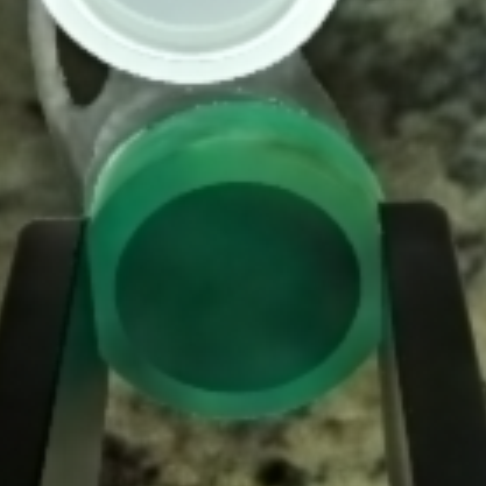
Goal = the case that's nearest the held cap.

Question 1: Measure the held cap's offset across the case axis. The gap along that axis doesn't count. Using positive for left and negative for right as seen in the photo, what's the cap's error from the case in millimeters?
-3.5 mm
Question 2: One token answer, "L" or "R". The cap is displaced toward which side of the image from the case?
R
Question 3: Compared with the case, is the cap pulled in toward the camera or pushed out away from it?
Pulled in
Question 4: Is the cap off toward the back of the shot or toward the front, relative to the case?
Toward the front
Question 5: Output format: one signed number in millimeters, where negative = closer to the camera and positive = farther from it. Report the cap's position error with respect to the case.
-1.7
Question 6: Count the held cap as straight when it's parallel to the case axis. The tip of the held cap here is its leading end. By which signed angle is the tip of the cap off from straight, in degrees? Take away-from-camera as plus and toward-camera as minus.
+7°
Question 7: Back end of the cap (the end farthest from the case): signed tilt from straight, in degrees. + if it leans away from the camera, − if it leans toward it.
-7°
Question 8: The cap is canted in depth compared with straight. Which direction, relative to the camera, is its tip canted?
Away from the camera
